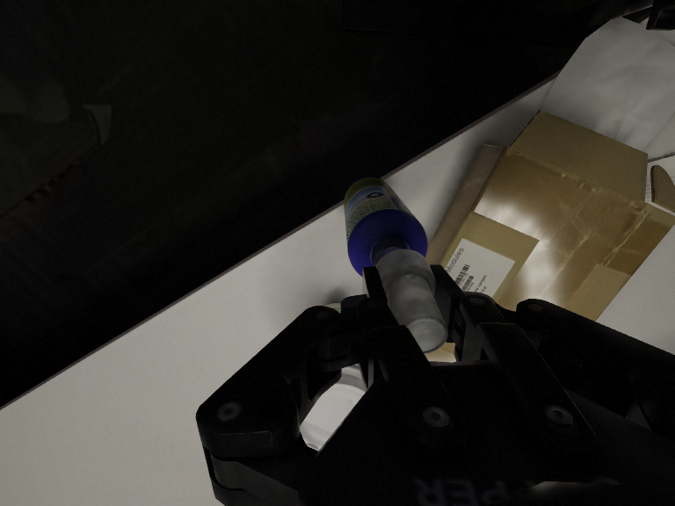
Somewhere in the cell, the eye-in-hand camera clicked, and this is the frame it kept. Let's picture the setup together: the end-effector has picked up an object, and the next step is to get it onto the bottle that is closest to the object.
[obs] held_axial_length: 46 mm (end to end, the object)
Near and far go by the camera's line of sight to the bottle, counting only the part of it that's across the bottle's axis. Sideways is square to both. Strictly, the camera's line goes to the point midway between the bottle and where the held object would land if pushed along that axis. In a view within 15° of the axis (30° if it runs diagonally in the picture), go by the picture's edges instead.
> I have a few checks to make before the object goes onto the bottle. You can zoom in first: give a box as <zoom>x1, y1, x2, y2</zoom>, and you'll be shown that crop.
<zoom>340, 200, 520, 380</zoom>
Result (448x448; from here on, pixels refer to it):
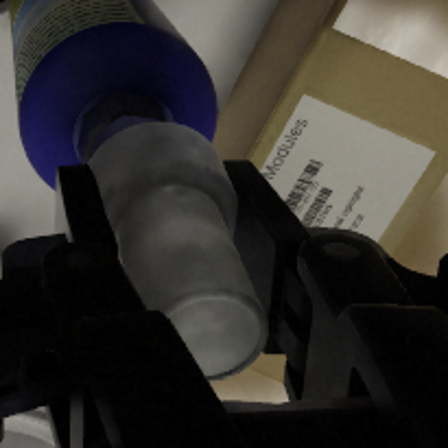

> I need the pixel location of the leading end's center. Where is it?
(151, 183)

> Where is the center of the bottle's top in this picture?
(132, 156)

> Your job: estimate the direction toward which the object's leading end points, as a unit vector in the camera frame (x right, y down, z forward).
[-0.02, -0.48, 0.88]

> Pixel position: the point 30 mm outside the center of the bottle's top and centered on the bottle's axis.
(158, 217)

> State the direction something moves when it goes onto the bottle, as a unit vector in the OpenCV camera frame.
[-0.01, -0.37, 0.93]

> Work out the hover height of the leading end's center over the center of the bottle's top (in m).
0.021

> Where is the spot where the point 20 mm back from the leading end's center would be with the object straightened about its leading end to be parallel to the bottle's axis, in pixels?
(172, 230)

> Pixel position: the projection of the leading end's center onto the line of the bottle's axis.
(149, 196)

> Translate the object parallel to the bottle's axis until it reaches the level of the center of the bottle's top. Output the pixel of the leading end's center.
(134, 143)

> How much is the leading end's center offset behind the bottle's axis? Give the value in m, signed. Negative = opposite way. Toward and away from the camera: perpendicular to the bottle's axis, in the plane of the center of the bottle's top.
-0.003

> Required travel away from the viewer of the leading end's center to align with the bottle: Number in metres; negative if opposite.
0.003

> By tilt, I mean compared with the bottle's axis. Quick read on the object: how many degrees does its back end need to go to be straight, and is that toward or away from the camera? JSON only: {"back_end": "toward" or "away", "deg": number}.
{"back_end": "toward", "deg": 6}

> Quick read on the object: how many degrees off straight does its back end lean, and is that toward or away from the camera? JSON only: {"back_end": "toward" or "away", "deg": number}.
{"back_end": "away", "deg": 6}
